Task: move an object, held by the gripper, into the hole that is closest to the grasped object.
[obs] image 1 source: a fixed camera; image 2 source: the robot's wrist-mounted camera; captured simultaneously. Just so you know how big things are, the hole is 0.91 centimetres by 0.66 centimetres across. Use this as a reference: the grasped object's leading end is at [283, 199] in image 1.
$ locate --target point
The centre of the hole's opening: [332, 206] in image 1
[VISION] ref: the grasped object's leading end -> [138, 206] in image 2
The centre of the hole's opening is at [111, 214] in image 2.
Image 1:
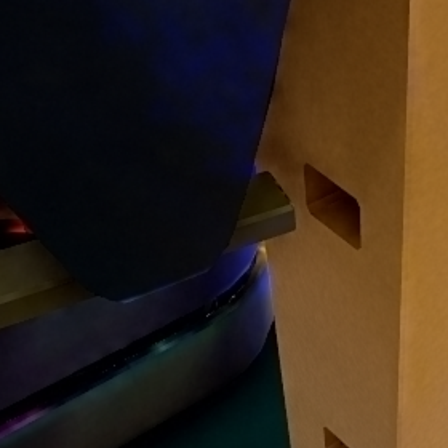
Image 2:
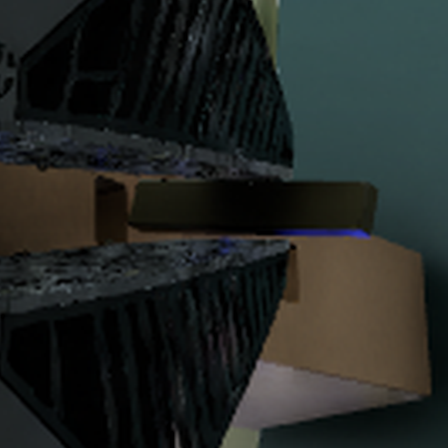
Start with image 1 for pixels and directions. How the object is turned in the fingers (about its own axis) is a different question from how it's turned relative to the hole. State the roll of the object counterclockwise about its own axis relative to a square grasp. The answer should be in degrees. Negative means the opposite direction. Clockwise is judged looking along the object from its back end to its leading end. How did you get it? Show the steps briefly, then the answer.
Across its leading end, its midline runs from [282, 186] to [284, 213]
Square in the fingers, that would run from [280, 183] to [286, 215]
So it's rolled about 17° clockwise
=> -17
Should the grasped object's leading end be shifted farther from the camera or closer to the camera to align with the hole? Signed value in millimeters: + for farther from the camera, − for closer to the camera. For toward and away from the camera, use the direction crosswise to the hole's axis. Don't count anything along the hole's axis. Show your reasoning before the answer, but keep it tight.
Image 1: leading end at [283, 199], hole at [332, 206]
Image 2: leading end at [138, 206], hole at [111, 214]
Let g be the gap along the axis, d the offset away from image 1's camera, and s the offset downward in image 1
s ≈ -2.6 mm
In image 1 it looks 4.0 mm out along the axis: 0.87 g + 0.49 d + 0.01 s = 4.0
In image 2 it looks -0.4 mm across the axis (down is positive): 0.91 d - 0.42 s = -0.4
Solving: g = 5.6 mm, d = -1.6 mm
=> +1.6
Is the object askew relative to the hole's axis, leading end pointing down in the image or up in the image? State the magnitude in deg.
Down, 7°
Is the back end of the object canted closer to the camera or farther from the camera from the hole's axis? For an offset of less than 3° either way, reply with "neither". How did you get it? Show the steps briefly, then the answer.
If it were straight, the object would be seen about 63° from end-on
It's seen about 73° from end-on
Its back end leans 73 - 63 = 10° farther from the camera, so its leading end points closer to the camera
=> Farther
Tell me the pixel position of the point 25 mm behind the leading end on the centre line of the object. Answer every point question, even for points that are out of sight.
[20, 282]
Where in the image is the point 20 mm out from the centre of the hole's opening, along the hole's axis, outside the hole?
[163, 288]
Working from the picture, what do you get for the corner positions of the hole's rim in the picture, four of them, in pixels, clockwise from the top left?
[302, 159], [360, 202], [361, 253], [306, 211]
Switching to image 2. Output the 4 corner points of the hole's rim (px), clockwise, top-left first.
[95, 173], [126, 184], [127, 255], [95, 246]
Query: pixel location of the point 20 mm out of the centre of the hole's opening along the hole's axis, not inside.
[261, 183]
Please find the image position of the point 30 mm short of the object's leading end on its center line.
[370, 209]
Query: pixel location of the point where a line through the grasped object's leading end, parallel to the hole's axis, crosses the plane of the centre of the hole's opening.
[96, 214]
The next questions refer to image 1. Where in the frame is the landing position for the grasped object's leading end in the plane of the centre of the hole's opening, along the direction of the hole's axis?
[327, 179]
